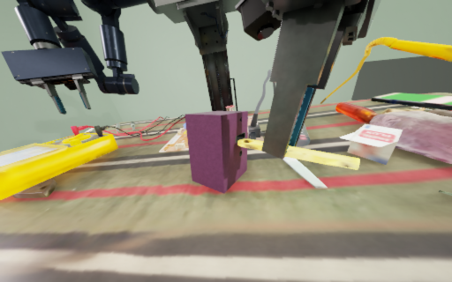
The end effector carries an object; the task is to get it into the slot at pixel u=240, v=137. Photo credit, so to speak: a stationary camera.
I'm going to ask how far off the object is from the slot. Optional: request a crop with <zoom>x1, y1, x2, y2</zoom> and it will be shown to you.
<zoom>200, 90, 310, 200</zoom>
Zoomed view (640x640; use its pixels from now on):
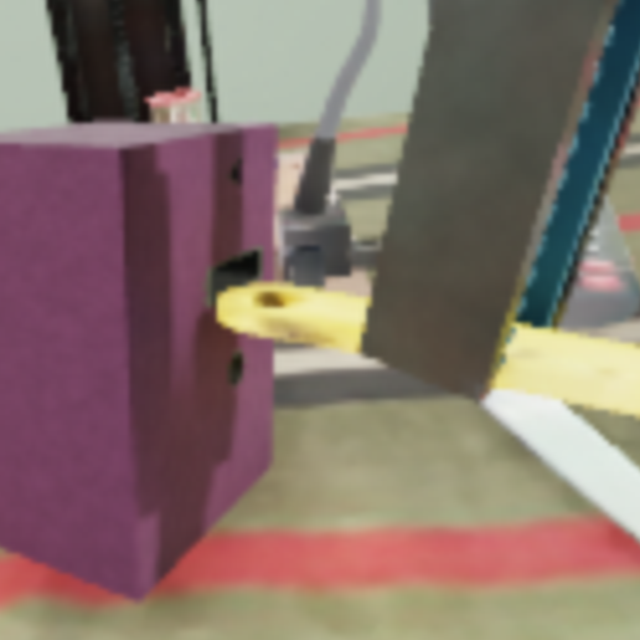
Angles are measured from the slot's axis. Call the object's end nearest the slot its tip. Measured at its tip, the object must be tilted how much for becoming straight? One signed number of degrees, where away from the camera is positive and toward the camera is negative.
-7.2°
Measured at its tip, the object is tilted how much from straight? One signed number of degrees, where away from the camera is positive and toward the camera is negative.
+7.2°
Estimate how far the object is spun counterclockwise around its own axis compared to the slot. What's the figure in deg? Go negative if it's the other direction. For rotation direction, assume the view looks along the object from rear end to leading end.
0.3
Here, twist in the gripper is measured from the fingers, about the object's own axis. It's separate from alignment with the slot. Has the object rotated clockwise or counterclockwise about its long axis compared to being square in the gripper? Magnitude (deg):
Counterclockwise, 1.4°
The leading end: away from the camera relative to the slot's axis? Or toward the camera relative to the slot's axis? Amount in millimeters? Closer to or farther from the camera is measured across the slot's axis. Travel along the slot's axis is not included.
Toward, 6 mm
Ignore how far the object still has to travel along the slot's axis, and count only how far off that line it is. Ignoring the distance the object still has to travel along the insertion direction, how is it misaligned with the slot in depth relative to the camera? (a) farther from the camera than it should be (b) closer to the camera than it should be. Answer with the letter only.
b
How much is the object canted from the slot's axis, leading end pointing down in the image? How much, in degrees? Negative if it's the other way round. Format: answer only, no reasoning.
-2.2
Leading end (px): (225, 299)
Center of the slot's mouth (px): (236, 274)
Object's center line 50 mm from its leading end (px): (531, 357)
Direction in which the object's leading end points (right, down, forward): [-0.77, -0.16, 0.62]
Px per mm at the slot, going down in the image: 5.4
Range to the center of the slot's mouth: 14.2 cm
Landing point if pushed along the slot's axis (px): (218, 298)
